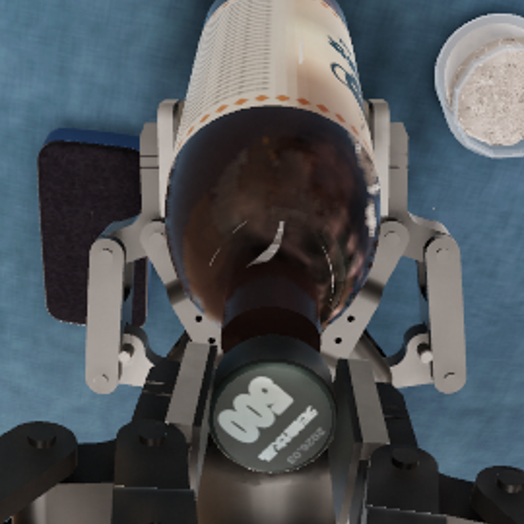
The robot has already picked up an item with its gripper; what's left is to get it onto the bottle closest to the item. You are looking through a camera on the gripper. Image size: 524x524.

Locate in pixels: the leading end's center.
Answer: [272, 389]
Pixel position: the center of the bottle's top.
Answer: [270, 344]
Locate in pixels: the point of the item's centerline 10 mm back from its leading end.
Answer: [272, 408]
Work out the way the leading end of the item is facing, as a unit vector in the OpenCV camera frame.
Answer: [-0.01, -0.08, 1.00]
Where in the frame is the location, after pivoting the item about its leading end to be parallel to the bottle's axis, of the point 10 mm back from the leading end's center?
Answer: [272, 421]
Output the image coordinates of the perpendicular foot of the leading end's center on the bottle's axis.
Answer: [270, 376]
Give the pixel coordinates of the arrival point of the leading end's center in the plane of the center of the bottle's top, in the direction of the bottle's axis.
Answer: [273, 357]
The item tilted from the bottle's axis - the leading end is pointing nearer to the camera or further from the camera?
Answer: Further
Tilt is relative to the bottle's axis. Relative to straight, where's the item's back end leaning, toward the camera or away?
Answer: It's leaning toward the camera.
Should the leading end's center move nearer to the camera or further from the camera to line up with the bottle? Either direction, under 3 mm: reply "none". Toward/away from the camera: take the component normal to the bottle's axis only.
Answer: Nearer
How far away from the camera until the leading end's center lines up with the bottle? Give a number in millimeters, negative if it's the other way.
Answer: -4.5
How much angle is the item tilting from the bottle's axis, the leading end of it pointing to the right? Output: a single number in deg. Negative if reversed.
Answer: -0.1
